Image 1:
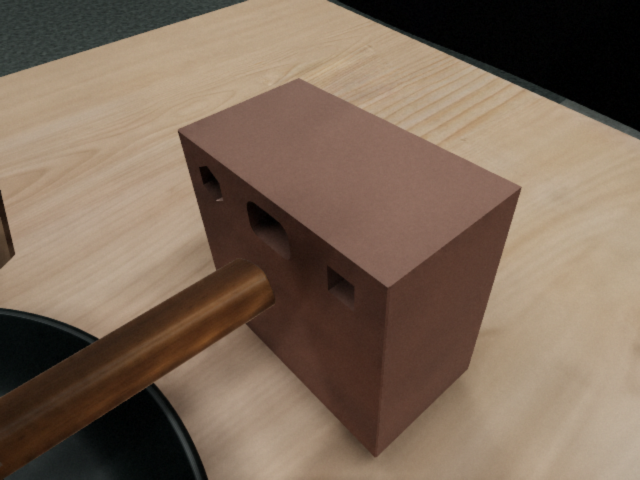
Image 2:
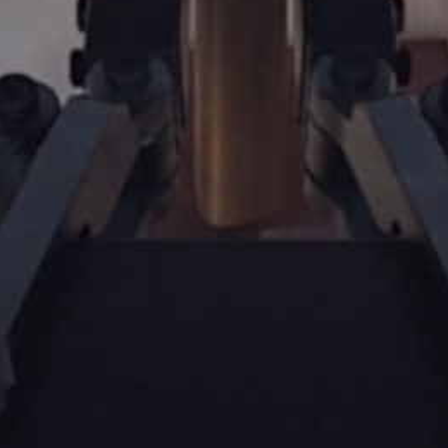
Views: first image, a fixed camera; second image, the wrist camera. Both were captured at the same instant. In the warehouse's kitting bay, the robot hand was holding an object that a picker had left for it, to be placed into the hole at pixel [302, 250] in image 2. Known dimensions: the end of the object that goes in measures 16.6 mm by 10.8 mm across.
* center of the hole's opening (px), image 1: [267, 229]
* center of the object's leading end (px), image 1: [259, 278]
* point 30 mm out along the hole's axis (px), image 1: [172, 285]
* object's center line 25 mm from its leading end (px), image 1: [172, 332]
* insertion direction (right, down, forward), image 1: [0.75, -0.48, 0.46]
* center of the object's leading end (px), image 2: [240, 206]
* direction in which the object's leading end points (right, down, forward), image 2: [-0.03, 0.79, 0.61]
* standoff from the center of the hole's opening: 11.9 mm
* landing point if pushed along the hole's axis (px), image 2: [240, 250]
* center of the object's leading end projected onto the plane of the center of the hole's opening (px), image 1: [295, 255]
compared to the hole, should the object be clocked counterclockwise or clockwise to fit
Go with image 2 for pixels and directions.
clockwise
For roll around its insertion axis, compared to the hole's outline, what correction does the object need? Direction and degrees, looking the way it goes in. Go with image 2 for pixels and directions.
Clockwise 18°
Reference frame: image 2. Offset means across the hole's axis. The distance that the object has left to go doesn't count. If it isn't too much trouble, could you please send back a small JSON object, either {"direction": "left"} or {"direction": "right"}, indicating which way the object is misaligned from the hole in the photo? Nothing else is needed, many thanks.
{"direction": "left"}
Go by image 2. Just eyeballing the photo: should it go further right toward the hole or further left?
It should go further right.
